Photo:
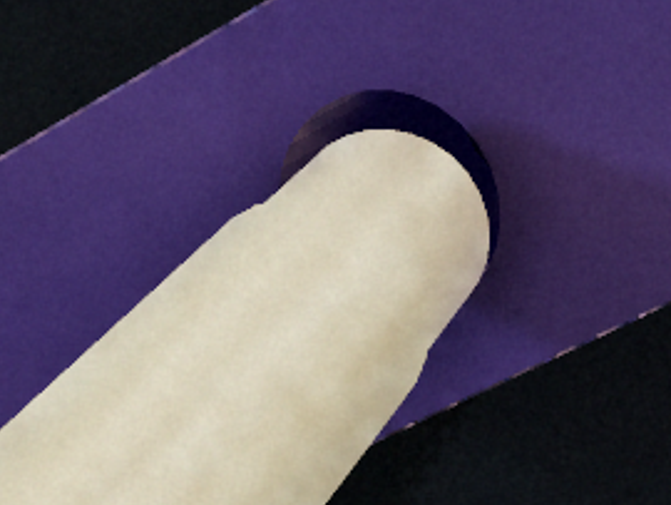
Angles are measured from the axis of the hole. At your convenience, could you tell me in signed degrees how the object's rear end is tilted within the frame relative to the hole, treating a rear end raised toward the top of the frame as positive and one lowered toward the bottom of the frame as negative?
-3°
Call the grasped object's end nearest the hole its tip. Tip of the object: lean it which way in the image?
Right
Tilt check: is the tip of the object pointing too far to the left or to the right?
left
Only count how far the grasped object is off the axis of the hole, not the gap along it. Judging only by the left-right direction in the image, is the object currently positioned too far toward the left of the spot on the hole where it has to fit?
No
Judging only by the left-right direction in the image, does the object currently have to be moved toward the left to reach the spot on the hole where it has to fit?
Yes
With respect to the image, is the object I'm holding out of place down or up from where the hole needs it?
up
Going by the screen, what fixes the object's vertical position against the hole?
Bring it lower
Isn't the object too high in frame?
Yes
